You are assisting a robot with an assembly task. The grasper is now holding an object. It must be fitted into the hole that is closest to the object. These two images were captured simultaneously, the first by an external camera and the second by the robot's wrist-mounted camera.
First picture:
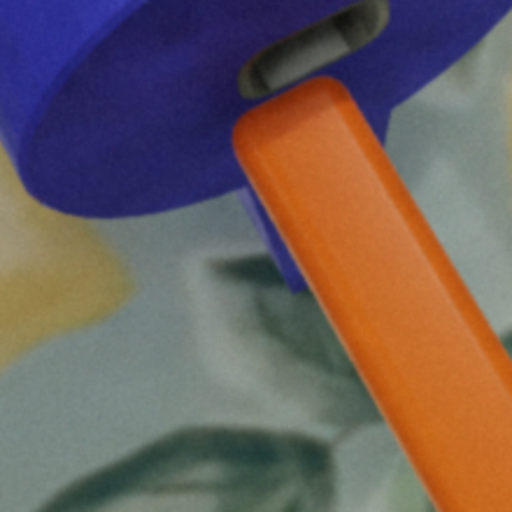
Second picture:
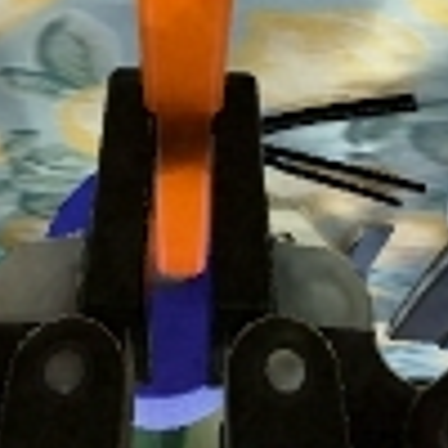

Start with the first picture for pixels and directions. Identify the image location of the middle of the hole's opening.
[315, 47]
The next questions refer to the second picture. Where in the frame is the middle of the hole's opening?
[158, 265]
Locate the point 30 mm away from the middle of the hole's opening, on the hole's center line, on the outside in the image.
[155, 223]
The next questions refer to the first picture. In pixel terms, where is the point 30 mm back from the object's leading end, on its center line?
[452, 396]
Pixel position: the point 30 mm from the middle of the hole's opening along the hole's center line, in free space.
[487, 333]
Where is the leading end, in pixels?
[279, 101]
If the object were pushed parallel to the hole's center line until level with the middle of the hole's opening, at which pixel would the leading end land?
[263, 74]
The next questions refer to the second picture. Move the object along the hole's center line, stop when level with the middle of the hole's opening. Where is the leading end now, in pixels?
[181, 265]
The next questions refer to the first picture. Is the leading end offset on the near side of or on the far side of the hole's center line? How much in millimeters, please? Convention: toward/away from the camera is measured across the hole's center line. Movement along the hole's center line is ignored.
near side, 0.8 mm
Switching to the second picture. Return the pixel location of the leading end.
[181, 261]
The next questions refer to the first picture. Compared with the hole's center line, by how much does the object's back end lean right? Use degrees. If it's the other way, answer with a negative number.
0
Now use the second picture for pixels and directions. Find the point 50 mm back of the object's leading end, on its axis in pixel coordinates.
[182, 184]
